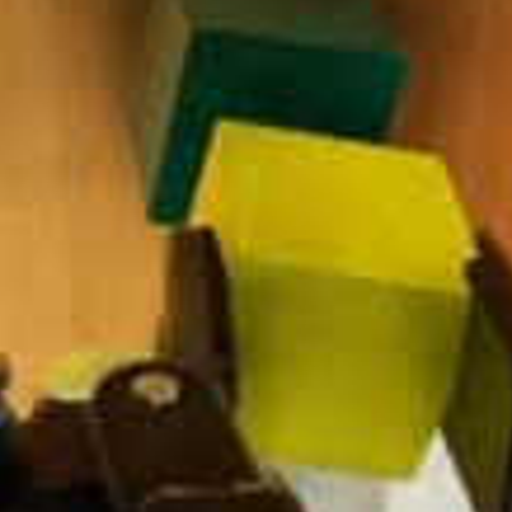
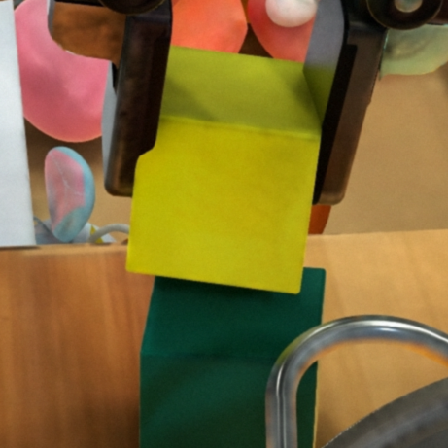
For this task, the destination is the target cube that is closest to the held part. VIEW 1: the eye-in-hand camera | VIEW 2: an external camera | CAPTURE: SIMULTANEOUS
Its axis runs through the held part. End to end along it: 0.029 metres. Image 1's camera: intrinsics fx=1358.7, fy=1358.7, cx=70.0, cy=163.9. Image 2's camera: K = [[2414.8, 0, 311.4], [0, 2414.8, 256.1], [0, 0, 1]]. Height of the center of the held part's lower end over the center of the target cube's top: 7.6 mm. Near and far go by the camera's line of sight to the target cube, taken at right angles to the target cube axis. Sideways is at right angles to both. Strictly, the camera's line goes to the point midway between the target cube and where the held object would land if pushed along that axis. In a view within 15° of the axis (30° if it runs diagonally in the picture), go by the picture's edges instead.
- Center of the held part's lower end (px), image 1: (298, 227)
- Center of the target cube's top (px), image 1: (276, 144)
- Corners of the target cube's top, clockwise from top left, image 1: (192, 27), (414, 58), (352, 250), (145, 226)
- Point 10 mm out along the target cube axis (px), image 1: (292, 182)
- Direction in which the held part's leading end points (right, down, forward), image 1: [0.02, -0.54, 0.84]
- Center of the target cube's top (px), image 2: (235, 308)
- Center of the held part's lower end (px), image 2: (220, 243)
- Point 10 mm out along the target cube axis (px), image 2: (237, 258)
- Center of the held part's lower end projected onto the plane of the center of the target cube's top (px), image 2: (219, 281)
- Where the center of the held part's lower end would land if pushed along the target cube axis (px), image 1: (286, 198)
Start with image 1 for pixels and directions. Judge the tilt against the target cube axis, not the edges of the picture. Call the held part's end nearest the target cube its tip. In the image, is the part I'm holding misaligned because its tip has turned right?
Yes
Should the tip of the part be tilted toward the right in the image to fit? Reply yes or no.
no
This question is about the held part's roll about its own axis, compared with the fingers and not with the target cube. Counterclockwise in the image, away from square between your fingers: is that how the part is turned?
No
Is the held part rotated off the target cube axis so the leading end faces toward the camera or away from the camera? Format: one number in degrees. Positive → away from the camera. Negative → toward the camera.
-1
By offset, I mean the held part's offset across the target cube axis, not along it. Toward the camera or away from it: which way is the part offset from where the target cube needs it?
Away
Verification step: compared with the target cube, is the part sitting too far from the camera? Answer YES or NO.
YES
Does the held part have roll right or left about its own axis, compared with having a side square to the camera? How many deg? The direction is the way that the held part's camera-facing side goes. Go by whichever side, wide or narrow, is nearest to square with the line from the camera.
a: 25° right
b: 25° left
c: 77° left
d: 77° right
a
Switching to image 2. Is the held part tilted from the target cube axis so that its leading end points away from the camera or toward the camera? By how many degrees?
Toward, 4°
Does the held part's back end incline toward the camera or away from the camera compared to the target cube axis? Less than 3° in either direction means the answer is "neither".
Away
